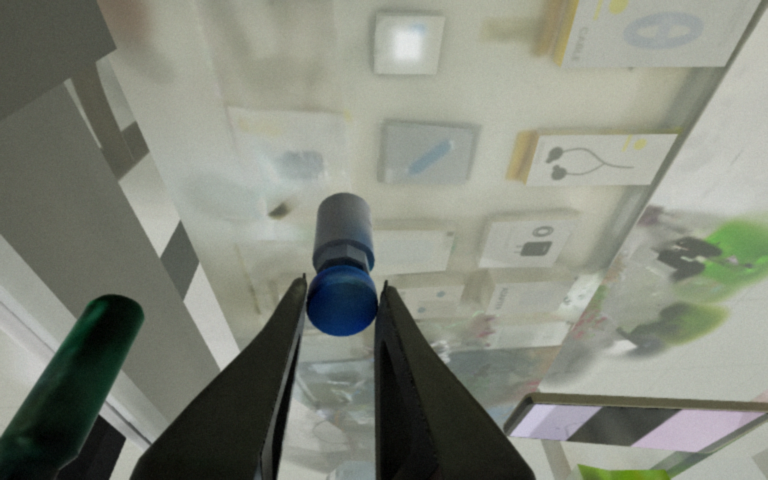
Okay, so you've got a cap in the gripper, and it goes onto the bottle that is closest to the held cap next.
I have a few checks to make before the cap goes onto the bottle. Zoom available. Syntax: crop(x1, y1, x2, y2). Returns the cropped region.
crop(310, 240, 410, 340)
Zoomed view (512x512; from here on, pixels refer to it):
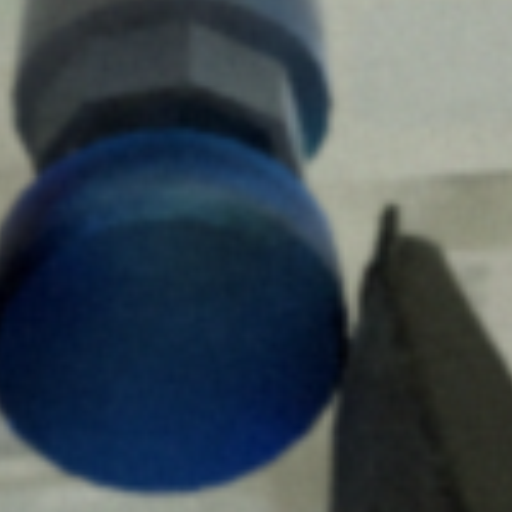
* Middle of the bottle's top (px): (171, 180)
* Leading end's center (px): (165, 279)
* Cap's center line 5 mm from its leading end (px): (166, 320)
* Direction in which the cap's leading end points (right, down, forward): [-0.11, -0.45, 0.88]
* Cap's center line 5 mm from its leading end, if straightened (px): (164, 333)
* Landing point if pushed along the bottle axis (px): (166, 208)
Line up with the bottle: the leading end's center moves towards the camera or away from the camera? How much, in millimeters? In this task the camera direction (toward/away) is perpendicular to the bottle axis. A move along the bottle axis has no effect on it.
3.2 mm towards
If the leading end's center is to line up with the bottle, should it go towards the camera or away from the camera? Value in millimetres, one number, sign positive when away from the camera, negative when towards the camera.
-3.2
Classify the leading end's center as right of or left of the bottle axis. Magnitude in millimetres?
0.3 mm left
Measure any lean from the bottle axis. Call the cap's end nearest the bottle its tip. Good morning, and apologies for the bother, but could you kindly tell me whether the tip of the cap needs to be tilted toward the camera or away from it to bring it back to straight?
Toward
